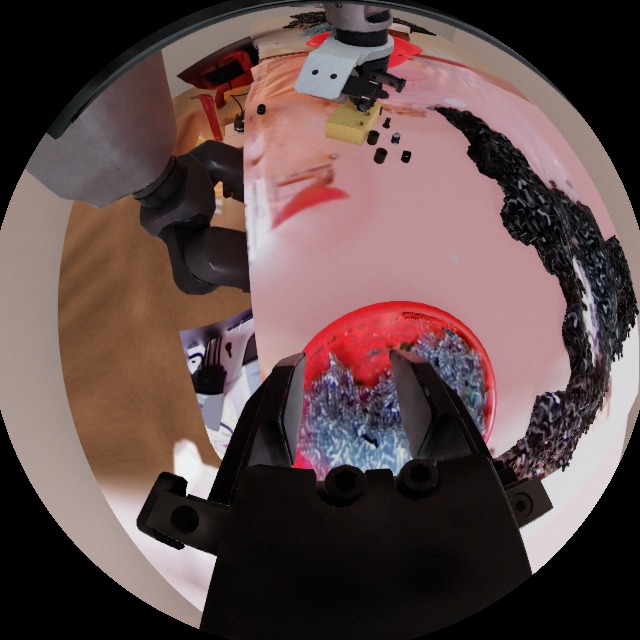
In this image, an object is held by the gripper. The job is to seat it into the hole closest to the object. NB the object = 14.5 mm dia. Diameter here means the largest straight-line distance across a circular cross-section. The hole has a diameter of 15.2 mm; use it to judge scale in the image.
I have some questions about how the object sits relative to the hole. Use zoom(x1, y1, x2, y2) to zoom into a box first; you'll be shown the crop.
zoom(320, 70, 420, 170)
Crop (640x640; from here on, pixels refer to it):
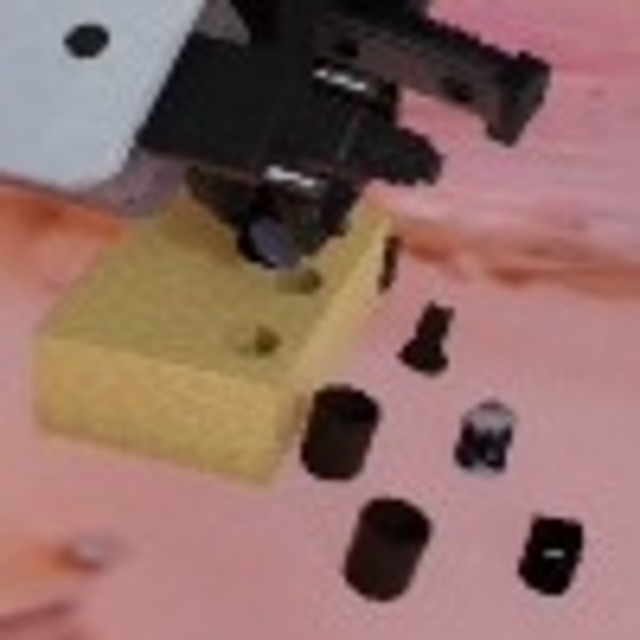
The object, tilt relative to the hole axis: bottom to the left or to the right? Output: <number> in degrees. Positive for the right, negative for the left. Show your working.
Bottom at [266, 261]
10 mm back along its center line: [276, 225]
If it were straight, that would be at [269, 226]
The difference has a component of 7.0 px to the right
At about 4.77 px/mm, that's 7.0 / 4.77 = 1.5 mm
Its tail end leans asin(1.5 / 10) = 9° that way, so its bottom points to the left
Final answer: -9
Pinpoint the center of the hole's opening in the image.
[288, 278]
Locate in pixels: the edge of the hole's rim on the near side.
[287, 294]
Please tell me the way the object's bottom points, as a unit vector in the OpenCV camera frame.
[-0.11, 0.19, 0.98]
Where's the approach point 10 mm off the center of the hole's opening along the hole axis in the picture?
[292, 243]
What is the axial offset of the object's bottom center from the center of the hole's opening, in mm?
6.4 mm
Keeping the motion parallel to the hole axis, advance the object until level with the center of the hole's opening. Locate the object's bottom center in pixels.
[264, 283]
